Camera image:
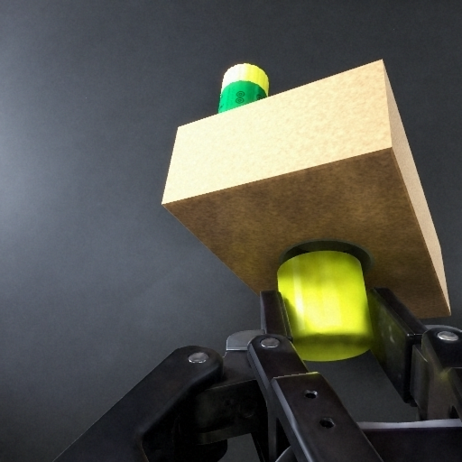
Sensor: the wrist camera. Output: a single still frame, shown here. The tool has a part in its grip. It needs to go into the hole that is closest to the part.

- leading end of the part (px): (318, 271)
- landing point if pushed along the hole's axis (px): (318, 265)
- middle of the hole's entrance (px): (325, 263)
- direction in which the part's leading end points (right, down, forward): [-0.02, -0.84, 0.54]
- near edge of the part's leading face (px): (318, 250)
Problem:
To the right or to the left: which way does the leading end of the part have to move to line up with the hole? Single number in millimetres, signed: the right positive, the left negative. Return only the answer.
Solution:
+3
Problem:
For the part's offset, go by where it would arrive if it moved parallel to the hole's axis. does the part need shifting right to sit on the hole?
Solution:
yes
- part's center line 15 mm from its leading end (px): (323, 308)
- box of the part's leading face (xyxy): [277, 250, 360, 288]
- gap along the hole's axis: 2 mm
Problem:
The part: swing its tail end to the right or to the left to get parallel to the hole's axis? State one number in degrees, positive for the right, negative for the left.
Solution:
-7
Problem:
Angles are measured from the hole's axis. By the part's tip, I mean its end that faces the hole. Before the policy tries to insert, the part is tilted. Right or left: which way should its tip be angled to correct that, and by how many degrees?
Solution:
Right, 7 degrees
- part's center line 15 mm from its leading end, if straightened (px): (318, 308)
